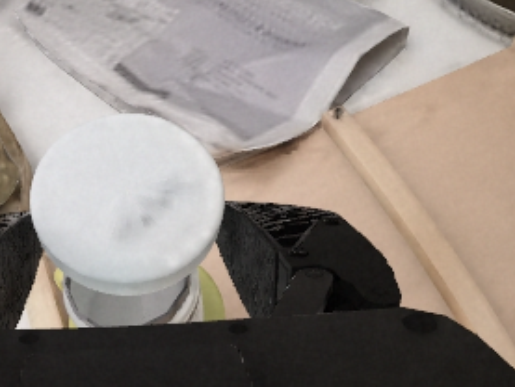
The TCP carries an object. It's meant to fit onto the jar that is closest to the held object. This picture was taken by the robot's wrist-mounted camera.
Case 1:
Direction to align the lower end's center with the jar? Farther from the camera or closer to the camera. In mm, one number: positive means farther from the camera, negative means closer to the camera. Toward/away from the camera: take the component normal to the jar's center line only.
5.2
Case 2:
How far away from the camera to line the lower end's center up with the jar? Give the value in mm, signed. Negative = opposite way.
5.2
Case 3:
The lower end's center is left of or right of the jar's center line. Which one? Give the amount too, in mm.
right, 8.7 mm
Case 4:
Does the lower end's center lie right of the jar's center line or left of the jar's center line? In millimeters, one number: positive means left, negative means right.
-8.7
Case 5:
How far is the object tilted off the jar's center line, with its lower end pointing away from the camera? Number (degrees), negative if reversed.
7
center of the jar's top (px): x=125, y=270
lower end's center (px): x=127, y=206
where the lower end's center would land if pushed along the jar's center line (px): x=149, y=273
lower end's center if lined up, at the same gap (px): x=97, y=202
